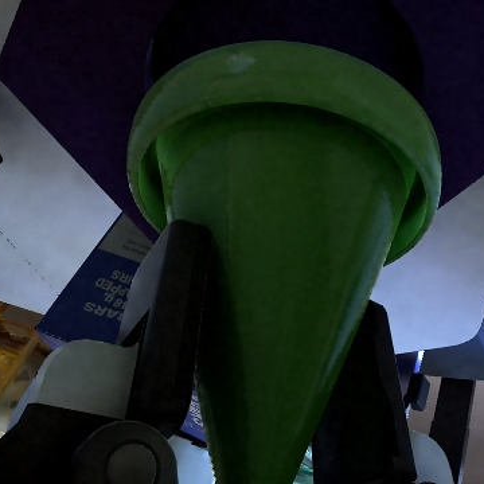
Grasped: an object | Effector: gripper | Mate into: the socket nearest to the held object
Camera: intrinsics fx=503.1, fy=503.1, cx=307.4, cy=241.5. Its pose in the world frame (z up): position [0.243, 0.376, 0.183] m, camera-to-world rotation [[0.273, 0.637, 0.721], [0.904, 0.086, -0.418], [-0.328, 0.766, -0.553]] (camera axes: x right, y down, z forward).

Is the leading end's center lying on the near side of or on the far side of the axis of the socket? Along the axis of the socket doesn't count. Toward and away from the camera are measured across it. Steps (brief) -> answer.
Leading end at [286, 167], socket at [286, 107]
Gap along the axis ≈ 27.3 mm
Pushed straight in, it lands at [285, 103]
Its miss has a component of 4.4 px to the near side
Scale that way ≈ 3.18 px/mm
Offset = 4.4 / 3.18 = 1.4 mm
So: Near side
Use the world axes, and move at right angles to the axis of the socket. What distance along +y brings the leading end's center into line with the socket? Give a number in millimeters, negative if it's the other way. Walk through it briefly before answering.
Move right ≈ 0.3 mm, along [0.29, 0.89, -0.37]
Move to the far side ≈ 1.4 mm, along [0.96, -0.26, 0.11]
y: 0.3 × 0.89 + 1.4 × -0.26 = -0.1 mm
So: -0.1
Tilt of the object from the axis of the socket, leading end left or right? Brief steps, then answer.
Leading end at [286, 167]
50 mm back along its center line: [265, 374]
If it were straight, that would be at [290, 356]
The difference has a component of 26.9 px left
At about 5.68 px/mm, that's 26.9 / 5.68 = 4.7 mm
Its rear end leans asin(4.7 / 50) = 5° that way, so its leading end points right
So: Right
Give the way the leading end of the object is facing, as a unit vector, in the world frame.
[-0.12, -0.25, -0.96]
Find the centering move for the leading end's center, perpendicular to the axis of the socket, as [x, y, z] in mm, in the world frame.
[1.4, -0.1, 0.1]
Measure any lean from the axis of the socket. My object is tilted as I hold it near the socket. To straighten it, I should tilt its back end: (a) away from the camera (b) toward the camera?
b
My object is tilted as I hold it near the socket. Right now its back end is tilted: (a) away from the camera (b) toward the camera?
a
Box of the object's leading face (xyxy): [134, 36, 438, 247]
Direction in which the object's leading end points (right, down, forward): [0.06, -0.84, 0.55]
